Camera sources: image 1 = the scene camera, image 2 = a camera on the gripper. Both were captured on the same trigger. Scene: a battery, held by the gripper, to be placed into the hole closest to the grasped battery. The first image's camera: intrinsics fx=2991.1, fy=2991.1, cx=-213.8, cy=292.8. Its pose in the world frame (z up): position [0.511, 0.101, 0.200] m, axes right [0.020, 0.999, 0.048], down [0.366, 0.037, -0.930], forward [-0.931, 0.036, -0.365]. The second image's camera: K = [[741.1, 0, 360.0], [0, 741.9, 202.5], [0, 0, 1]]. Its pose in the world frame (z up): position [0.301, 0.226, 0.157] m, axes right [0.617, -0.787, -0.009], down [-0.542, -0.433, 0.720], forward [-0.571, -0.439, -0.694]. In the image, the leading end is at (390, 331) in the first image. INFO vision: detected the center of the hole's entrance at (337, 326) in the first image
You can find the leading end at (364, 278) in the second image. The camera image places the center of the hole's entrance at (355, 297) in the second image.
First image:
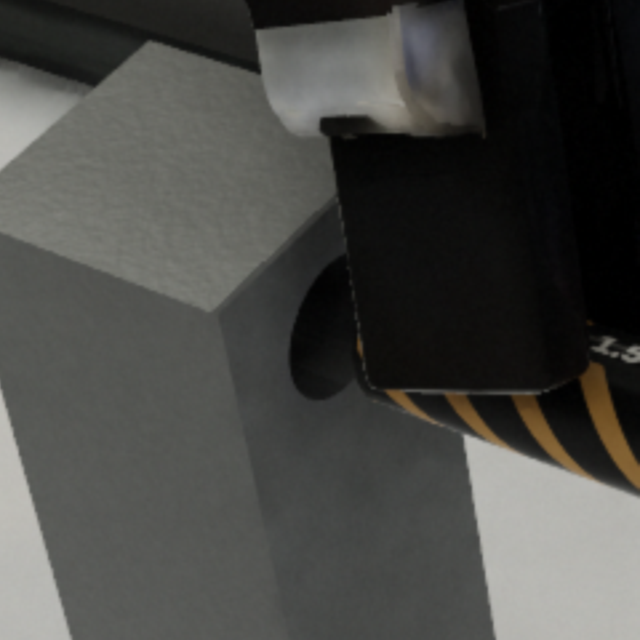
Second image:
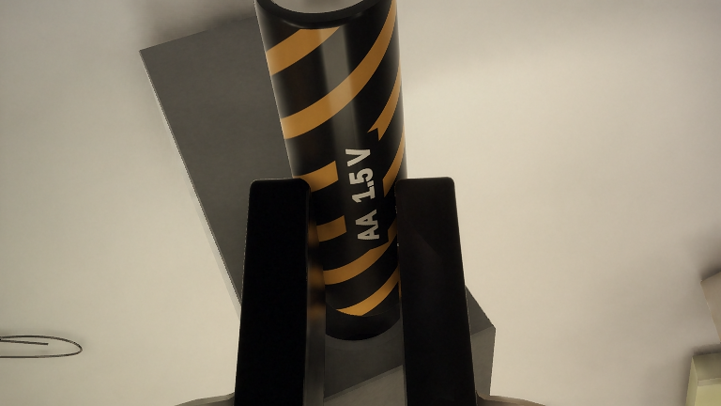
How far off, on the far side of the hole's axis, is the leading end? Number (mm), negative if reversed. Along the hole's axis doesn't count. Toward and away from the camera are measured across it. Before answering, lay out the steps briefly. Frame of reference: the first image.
The first image: leading end at (390, 331), hole at (337, 326)
The second image: leading end at (364, 278), hole at (355, 297)
Let g be the gap along the axis, d the offset away from the first image's camera, and s the offset downward in the first image
s ≈ -1.4 mm
In the first image it looks 5.1 mm out along the axis: 0.85 g + 0.52 d = 5.1
In the second image it looks 1.7 mm across the axis (right is positive): -0.85 d + 0.53 s = 1.7
Solving: g = 7.8 mm, d = -2.9 mm
So: -2.9
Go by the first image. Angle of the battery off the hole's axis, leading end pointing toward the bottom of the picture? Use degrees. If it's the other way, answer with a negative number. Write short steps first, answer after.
Leading end at (390, 331)
20 mm back along its center line: (563, 391)
If it were straight, that would be at (562, 394)
The difference has a component of 3.9 px toward the top of the picture
At about 10.42 px/mm, that's 3.9 / 10.42 = 0.4 mm
Its back end leans asin(0.4 / 20) = 1° that way, so its leading end points toward the bottom of the picture
So: 1
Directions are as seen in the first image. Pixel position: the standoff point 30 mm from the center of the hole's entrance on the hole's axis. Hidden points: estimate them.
(590, 420)
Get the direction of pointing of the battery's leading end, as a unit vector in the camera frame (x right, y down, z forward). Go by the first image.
[-0.70, -0.28, 0.66]
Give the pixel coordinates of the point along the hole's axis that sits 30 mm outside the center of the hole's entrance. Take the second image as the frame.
(336, 156)
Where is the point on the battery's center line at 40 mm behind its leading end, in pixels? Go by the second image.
(333, 53)
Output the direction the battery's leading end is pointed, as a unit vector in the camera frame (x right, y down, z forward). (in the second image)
[0.09, 0.68, 0.73]
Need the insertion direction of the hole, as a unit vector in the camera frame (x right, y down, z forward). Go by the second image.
[0.08, 0.69, 0.72]
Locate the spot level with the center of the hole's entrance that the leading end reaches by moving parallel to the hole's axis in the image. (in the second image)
(368, 309)
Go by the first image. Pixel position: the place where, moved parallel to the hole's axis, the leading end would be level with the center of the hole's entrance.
(328, 308)
